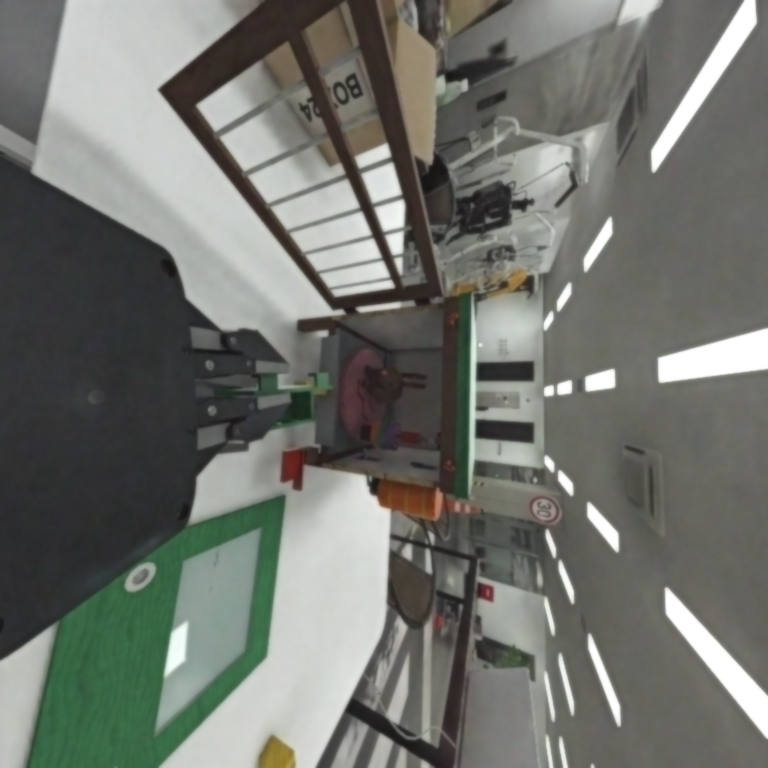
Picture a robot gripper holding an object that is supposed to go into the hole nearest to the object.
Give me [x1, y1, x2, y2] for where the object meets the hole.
[90, 270, 390, 570]
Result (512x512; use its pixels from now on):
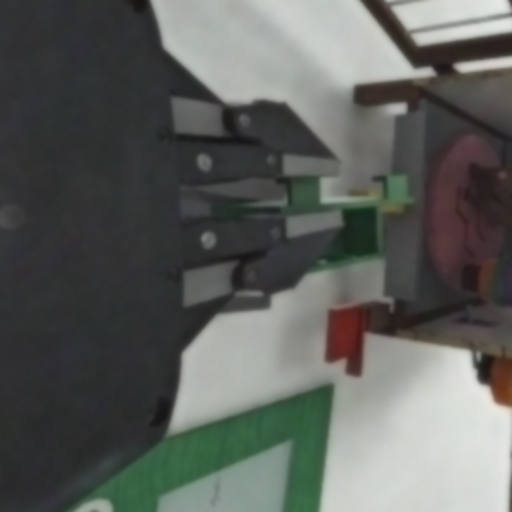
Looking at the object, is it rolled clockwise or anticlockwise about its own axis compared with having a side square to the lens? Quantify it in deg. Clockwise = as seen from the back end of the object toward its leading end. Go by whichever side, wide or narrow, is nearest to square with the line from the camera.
11° anticlockwise
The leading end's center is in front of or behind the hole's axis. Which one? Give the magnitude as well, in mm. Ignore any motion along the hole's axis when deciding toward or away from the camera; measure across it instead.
30.2 mm behind
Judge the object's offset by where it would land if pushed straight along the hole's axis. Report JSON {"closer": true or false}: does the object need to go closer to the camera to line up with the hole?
{"closer": true}
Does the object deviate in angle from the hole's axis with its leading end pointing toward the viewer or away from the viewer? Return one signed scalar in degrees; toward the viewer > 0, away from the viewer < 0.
-10
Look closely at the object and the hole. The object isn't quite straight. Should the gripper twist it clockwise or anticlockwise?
clockwise
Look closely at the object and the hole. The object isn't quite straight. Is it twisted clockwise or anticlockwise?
anticlockwise
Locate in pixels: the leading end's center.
(286, 233)
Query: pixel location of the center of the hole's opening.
(182, 230)
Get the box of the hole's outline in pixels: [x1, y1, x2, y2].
[69, 173, 260, 273]
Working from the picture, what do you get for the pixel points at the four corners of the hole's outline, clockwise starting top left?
(90, 173), (260, 200), (250, 271), (69, 273)
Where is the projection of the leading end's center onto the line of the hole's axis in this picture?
(224, 232)
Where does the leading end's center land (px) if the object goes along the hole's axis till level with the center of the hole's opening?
(247, 230)
